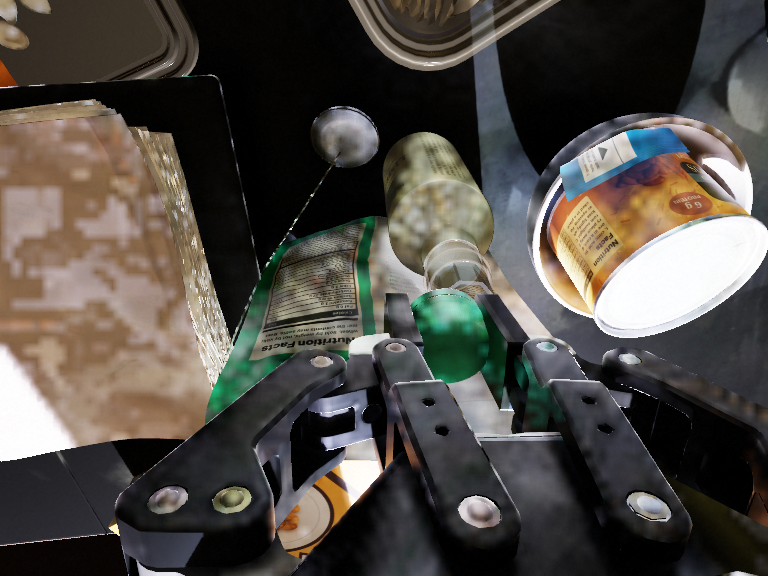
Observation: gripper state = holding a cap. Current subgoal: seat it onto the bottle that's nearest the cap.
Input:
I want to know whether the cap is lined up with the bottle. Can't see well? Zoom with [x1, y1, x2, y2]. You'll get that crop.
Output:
[320, 260, 530, 470]
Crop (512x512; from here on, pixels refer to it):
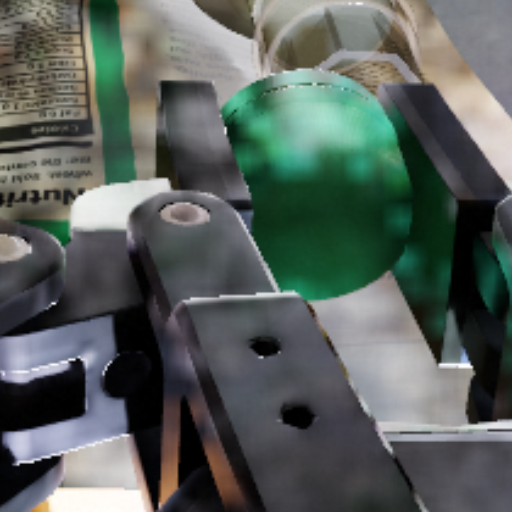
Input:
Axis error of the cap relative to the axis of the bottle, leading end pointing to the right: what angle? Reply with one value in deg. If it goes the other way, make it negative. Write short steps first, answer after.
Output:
Leading end at (296, 145)
10 mm back along its center line: (308, 192)
If it were straight, that would be at (306, 188)
The difference has a component of 0.4 px to the right
At about 7.83 px/mm, that's 0.4 / 7.83 = 0.1 mm
Its rear end leans asin(0.1 / 10) = 1° that way, so its leading end points to the left
So: -1
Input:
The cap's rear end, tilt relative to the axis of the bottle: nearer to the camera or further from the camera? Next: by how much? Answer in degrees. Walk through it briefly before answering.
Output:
Leading end at (296, 145)
10 mm back along its center line: (308, 192)
If it were straight, that would be at (306, 188)
The difference has a component of 5.4 px further from the camera
At about 6.37 px/mm, that's 5.4 / 6.37 = 0.8 mm
Its rear end leans asin(0.8 / 10) = 5° that way, so its leading end points nearer to the camera
So: Further, 5°
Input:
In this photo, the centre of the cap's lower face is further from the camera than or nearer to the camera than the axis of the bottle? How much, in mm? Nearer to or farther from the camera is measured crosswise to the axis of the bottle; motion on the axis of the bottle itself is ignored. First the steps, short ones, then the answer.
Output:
Leading end at (296, 145), bottle at (356, 111)
Gap along the axis ≈ 9.5 mm
Pushed straight on, it lands at (287, 108)
Its miss has a component of 21.1 px nearer to the camera
Scale that way ≈ 5.95 px/mm
Offset = 21.1 / 5.95 = 3.5 mm
So: Nearer, 3.5 mm
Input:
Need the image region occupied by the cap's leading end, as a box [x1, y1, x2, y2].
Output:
[204, 68, 388, 216]
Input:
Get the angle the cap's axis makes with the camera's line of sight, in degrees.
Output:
39°
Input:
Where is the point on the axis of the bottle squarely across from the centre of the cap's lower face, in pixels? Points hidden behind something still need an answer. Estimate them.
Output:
(368, 148)
